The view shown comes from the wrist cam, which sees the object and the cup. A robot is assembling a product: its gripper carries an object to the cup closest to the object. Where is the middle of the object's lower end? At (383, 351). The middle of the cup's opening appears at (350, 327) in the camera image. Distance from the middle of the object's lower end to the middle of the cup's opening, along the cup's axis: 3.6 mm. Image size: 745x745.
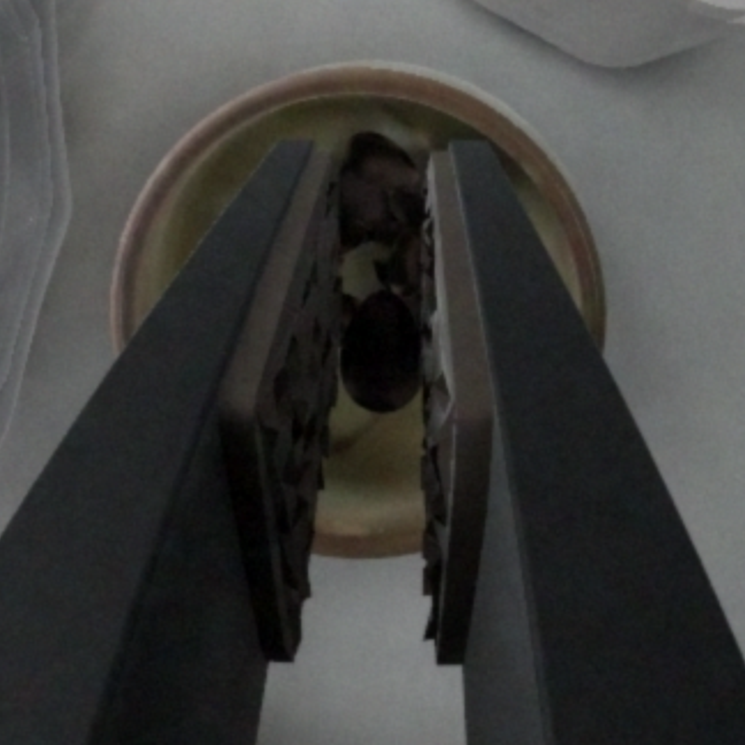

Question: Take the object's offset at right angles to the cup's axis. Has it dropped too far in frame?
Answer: Yes
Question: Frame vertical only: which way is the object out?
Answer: Toward the bottom
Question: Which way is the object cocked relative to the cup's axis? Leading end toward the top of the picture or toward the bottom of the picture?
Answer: Down
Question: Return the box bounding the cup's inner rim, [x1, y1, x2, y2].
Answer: [125, 85, 589, 546]
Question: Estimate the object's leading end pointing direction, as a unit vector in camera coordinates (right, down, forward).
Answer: [-0.05, 0.07, 1.00]
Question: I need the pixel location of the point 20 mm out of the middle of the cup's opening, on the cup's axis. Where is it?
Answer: (332, 361)
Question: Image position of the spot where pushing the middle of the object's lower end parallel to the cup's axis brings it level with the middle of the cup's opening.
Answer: (384, 345)
